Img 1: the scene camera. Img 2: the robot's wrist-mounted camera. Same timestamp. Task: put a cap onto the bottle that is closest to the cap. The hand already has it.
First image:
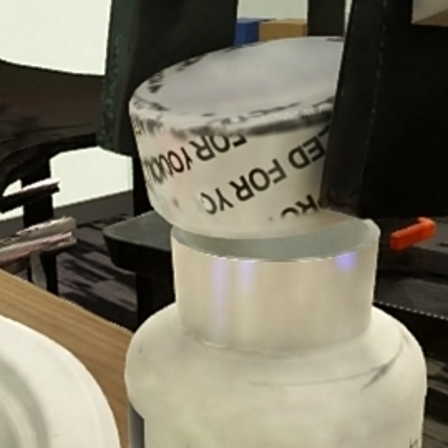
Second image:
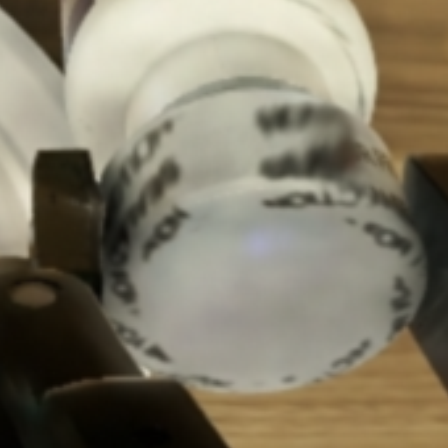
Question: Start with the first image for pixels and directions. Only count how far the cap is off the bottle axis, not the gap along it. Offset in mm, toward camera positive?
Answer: -2.2 mm
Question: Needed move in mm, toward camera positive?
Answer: 2.2 mm
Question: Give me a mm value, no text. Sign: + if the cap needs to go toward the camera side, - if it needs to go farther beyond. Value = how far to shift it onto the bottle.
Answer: 2.2
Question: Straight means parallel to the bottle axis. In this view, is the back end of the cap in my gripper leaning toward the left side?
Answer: Yes
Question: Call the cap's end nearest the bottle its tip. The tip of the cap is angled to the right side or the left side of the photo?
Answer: It is angled to the right side.
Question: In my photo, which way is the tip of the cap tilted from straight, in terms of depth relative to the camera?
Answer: Away from the camera
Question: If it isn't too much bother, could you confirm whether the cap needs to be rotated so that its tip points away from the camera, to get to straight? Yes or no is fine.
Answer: No
